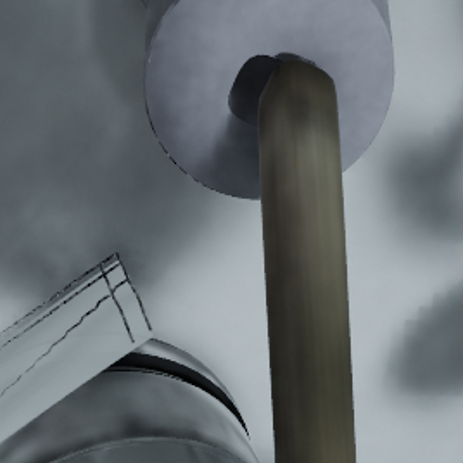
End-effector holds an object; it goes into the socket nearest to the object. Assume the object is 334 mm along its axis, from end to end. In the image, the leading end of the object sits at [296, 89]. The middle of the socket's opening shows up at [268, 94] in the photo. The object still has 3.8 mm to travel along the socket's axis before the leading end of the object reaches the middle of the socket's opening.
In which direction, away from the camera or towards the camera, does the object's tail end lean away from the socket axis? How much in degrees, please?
away, 1°
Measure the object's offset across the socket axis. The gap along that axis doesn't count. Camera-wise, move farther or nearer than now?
Farther
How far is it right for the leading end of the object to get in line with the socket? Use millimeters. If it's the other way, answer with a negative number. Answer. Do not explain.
-8
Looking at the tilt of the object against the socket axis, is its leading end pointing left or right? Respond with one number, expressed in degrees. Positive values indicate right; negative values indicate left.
0
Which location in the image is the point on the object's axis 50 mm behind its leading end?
[302, 231]
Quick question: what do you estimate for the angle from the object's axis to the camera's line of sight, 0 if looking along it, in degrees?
37°
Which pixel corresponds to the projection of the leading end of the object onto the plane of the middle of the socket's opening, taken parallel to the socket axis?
[296, 79]
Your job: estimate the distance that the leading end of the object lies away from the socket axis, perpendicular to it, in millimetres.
8 mm
